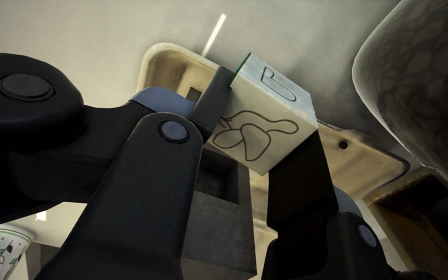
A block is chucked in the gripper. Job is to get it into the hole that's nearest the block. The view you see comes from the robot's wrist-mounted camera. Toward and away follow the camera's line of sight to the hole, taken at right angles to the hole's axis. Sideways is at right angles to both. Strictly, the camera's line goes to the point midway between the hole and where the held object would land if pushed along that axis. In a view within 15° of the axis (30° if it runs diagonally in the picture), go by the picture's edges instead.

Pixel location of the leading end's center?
x=237, y=137

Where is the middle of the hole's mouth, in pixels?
x=211, y=170

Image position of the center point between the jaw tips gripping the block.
x=256, y=113

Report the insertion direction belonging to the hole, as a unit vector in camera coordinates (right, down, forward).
[-0.46, 0.68, 0.57]

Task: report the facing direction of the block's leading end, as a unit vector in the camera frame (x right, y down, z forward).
[-0.48, 0.64, 0.60]

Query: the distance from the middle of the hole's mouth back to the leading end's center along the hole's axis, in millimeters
26.2

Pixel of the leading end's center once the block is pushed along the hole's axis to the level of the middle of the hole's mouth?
x=212, y=171

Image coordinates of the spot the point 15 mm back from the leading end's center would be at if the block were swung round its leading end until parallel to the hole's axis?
x=255, y=111

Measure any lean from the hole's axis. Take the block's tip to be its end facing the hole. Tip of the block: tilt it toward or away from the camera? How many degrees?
Toward, 2°

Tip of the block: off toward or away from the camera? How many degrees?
Away, 2°

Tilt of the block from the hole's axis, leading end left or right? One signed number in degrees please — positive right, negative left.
-2

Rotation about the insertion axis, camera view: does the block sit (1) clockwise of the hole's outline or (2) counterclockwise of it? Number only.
1

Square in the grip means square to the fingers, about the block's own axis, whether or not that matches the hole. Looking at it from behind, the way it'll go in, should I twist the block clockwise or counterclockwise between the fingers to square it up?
counterclockwise
